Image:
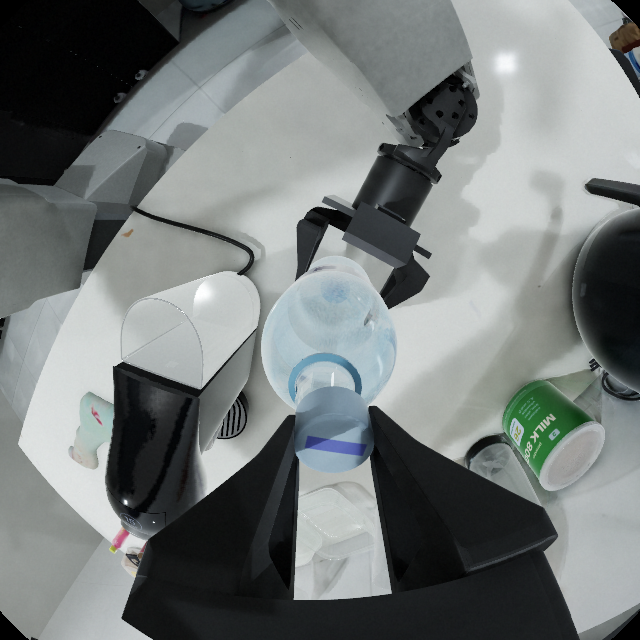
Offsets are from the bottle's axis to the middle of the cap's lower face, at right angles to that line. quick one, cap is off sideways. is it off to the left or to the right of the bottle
to the right
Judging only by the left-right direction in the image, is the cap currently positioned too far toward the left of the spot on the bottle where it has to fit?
No
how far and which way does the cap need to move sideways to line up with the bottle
4.1 mm left
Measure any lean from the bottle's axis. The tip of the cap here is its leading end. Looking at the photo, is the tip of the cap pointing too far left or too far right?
It's pointing too far left.
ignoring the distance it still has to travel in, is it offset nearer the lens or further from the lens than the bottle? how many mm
further from the lens, 1.5 mm
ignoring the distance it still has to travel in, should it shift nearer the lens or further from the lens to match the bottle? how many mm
nearer the lens, 1.5 mm
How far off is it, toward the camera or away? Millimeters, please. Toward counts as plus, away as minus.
-1.5 mm
